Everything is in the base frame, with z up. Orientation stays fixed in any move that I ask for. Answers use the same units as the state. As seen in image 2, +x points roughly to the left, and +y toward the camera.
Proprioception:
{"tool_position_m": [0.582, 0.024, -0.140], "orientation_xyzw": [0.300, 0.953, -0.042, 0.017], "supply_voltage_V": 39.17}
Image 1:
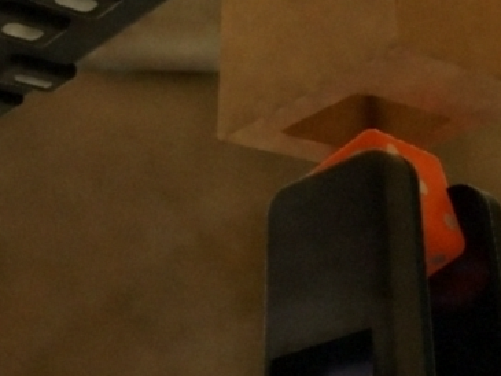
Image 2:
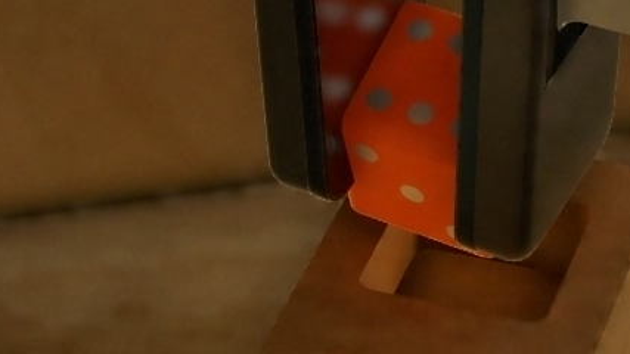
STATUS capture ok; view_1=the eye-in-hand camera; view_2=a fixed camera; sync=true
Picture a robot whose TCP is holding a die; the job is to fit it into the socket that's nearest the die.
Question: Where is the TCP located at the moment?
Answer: [0.582, 0.024, -0.140]
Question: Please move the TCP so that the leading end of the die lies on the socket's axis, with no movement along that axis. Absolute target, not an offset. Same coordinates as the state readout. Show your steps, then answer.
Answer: Now at [0.582, 0.024, -0.140]
Move by [-0.001, 0.005, 0.000]
x: 0.582 - 0.001 = 0.581
y: 0.024 + 0.005 = 0.029
z: -0.140 + 0.000 = -0.140
=> [0.581, 0.029, -0.140]
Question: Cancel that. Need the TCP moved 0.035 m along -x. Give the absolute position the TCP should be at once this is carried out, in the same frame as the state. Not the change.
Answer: [0.547, 0.024, -0.140]
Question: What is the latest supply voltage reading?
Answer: 39.17 V
